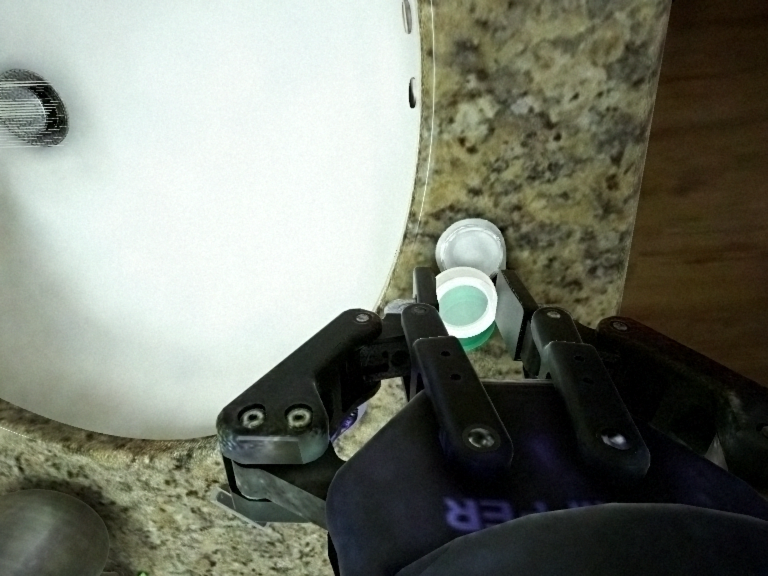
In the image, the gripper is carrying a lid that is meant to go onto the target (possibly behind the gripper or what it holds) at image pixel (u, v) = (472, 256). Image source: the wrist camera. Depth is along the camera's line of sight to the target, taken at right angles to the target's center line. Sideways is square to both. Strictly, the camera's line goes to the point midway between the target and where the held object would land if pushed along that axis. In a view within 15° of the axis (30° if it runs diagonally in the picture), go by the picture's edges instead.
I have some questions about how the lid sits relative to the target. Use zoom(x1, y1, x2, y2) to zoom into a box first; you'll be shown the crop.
zoom(380, 220, 580, 420)
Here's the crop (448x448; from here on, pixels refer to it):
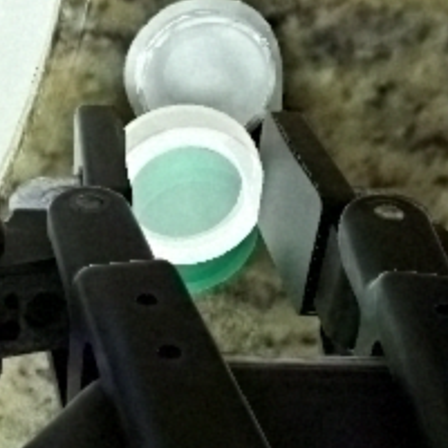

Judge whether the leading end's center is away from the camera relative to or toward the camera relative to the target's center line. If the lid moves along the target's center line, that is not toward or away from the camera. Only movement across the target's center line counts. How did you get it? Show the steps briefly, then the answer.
Leading end at [179, 177], target at [207, 82]
Gap along the axis ≈ 7.5 mm
Pushed straight on, it lands at [173, 161]
Its miss has a component of 60.5 px away from the camera
Scale that way ≈ 4.48 px/mm
Offset = 60.5 / 4.48 = 13.5 mm
So: away
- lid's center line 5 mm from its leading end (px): [183, 189]
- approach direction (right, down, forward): [0.02, -0.42, 0.91]
